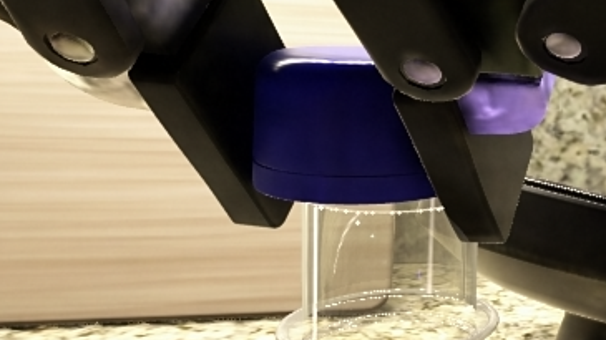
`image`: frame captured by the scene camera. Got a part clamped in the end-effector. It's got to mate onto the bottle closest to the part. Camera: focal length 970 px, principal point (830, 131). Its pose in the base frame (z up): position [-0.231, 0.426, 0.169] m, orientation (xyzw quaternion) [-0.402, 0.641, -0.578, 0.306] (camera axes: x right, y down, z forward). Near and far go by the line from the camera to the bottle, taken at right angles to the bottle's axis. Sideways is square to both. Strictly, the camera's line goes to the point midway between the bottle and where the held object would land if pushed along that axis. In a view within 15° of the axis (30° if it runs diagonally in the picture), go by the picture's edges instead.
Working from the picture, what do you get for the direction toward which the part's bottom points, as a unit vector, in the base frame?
[0.01, 0.00, -1.00]

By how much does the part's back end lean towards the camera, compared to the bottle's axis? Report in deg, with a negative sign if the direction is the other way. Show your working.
If it were straight, the part would be seen about 78° from end-on
It's seen about 77° from end-on
Its back end leans 78 - 77 = 1° closer to the camera, so its bottom points farther from the camera
=> +1

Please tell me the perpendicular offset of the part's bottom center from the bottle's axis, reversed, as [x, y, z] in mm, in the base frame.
[0.4, -3.9, 0.0]

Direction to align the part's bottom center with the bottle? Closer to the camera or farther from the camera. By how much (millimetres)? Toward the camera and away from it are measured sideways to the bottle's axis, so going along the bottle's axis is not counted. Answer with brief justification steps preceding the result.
Bottom at (366, 182), bottle at (393, 194)
Gap along the axis ≈ 2.3 mm
Pushed straight on, it lands at (365, 196)
Its miss has a component of 1.1 px closer to the camera
Scale that way ≈ 1.42 px/mm
Offset = 1.1 / 1.42 = 0.8 mm
=> 0.8 mm farther

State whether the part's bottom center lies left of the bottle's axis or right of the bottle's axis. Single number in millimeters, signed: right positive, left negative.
-3.8

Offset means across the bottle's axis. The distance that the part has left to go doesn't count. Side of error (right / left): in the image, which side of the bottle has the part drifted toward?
Left
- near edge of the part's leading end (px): (364, 205)
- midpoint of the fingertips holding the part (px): (395, 184)
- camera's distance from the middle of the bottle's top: 16.7 cm
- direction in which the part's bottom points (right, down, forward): [-0.07, 0.99, 0.15]
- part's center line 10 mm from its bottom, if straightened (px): (366, 118)
